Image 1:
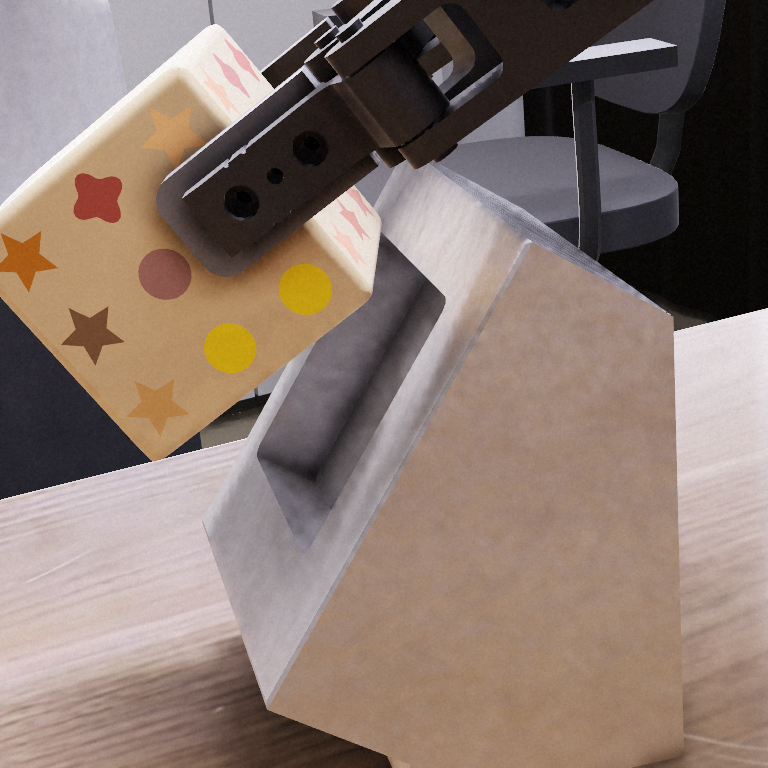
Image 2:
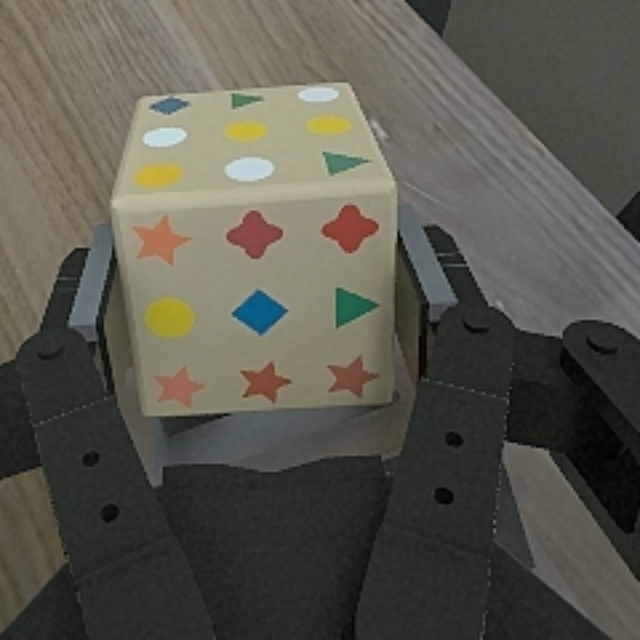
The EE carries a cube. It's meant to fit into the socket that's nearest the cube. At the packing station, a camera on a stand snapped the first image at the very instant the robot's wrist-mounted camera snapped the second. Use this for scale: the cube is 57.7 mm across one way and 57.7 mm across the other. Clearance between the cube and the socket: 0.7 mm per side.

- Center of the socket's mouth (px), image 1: x=343, y=383
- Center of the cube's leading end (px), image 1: x=276, y=339
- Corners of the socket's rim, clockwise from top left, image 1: x=378, y=228, x=449, y=300, x=304, y=558, x=254, y=453
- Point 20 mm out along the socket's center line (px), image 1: x=261, y=344
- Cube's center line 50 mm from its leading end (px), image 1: x=118, y=156
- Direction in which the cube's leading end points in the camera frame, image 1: [0.63, 0.74, 0.24]
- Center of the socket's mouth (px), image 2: x=260, y=393
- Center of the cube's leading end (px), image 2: x=260, y=331
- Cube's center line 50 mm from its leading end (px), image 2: x=248, y=160
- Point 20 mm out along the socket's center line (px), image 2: x=237, y=321
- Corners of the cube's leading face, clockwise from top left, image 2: x=160, y=273, x=351, y=261, x=393, y=407, x=142, y=422
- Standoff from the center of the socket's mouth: 16.1 mm
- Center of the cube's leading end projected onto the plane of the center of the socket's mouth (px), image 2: x=278, y=389
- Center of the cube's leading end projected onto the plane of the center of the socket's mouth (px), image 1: x=342, y=370

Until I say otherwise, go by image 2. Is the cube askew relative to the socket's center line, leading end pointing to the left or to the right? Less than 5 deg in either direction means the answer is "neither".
Left

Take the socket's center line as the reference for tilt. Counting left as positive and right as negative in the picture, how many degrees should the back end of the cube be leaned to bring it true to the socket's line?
10°

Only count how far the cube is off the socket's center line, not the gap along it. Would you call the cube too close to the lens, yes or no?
Yes

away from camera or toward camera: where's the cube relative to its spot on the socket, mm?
toward camera, 1.3 mm

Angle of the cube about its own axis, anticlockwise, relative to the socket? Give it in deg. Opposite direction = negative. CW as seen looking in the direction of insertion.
-11

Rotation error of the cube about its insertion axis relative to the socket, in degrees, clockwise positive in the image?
+11

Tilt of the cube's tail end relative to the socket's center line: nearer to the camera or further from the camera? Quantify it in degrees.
Nearer, 22 deg

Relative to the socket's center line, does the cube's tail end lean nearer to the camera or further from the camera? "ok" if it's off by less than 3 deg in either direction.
Nearer
